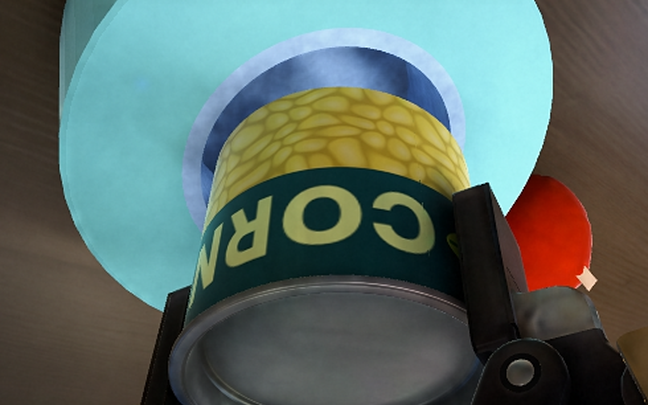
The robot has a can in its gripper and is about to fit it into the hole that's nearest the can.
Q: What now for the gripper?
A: Tilt the can's tail end 18 degrees to the right, pivoting on its leading end. Then push it straight in.
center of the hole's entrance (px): [332, 169]
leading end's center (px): [342, 193]
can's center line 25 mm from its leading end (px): [342, 268]
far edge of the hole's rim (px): [371, 248]
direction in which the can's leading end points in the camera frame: [-0.03, -0.75, 0.66]
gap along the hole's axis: 9.7 mm
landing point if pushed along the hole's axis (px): [332, 171]
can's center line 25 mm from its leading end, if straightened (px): [374, 258]
